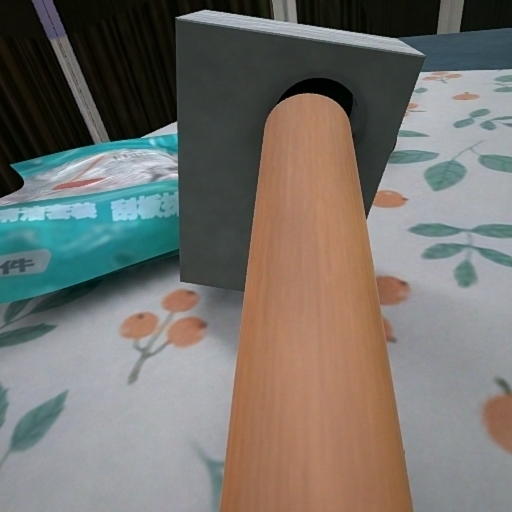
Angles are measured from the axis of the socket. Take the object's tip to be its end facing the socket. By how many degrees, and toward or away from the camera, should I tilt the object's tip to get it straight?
15 degrees, away from the camera.
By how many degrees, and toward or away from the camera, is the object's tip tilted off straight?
15 degrees, toward the camera.
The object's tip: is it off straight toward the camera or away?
Toward, by 15°.
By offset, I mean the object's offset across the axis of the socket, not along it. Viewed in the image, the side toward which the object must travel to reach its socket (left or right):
Right
